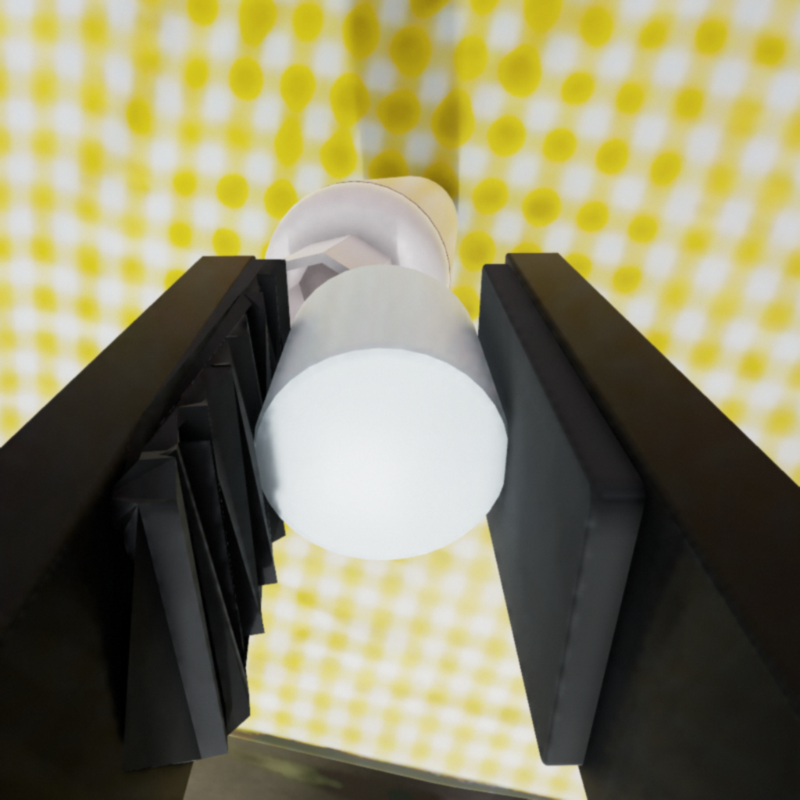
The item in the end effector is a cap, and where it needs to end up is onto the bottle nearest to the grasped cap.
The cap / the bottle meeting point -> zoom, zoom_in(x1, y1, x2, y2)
zoom_in(180, 130, 660, 610)
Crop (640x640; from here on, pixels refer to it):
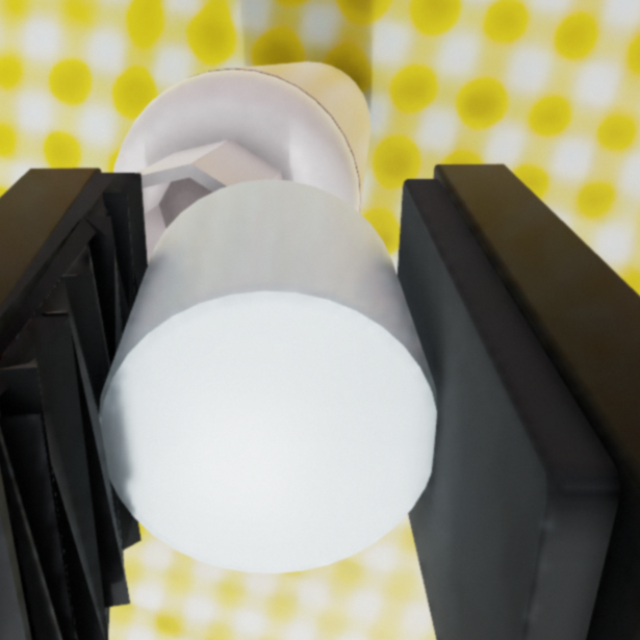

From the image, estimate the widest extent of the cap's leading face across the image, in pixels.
253

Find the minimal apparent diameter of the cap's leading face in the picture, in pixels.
230

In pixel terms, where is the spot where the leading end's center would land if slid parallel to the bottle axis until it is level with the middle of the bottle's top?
(283, 276)

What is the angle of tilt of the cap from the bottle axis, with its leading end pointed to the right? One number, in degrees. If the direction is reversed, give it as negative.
-8

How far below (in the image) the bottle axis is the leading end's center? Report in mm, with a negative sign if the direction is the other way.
2.0

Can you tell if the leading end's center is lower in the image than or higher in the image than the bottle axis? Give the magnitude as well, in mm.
2.0 mm lower

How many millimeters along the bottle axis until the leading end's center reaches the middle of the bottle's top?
9.9 mm

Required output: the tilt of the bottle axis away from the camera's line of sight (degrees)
20

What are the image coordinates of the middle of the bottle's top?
(180, 256)

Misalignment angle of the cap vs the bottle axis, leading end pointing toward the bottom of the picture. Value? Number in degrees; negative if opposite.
-7

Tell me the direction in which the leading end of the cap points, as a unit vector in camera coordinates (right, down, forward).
[-0.02, -0.48, 0.88]

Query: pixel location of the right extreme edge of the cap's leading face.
(397, 300)

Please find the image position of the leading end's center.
(271, 302)
